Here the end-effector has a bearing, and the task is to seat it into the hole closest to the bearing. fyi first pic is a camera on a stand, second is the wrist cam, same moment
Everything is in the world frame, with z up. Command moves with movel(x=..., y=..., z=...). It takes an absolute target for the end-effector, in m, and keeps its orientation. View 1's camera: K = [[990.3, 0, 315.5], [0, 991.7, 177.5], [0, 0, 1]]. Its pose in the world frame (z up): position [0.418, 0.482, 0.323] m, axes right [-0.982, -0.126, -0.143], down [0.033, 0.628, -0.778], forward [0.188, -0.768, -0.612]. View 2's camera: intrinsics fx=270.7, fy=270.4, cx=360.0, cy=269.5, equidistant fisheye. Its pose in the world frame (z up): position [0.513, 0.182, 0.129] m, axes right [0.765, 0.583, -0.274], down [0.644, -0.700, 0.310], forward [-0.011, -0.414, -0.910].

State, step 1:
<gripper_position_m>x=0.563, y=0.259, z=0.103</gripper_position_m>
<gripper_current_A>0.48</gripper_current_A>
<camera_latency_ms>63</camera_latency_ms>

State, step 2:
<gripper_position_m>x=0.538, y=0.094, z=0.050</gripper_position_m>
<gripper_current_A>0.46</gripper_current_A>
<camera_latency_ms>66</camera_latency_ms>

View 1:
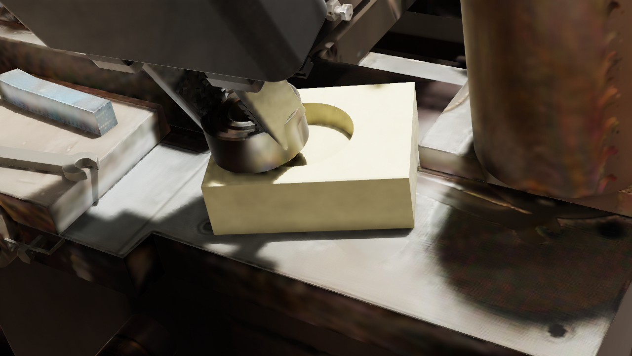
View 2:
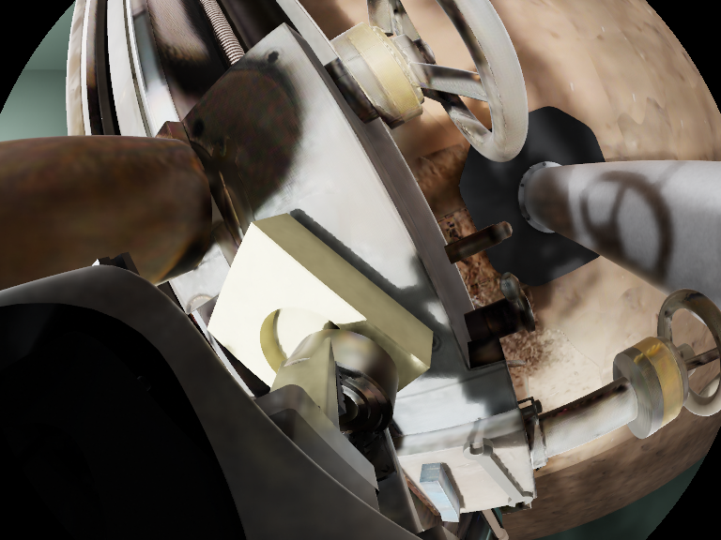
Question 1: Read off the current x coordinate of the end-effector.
0.538 m

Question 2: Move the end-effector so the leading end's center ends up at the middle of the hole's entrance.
movel(x=0.520, y=0.084, z=0.047)

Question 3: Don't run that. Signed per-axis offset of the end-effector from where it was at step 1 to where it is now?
x=-0.025, y=-0.165, z=-0.053
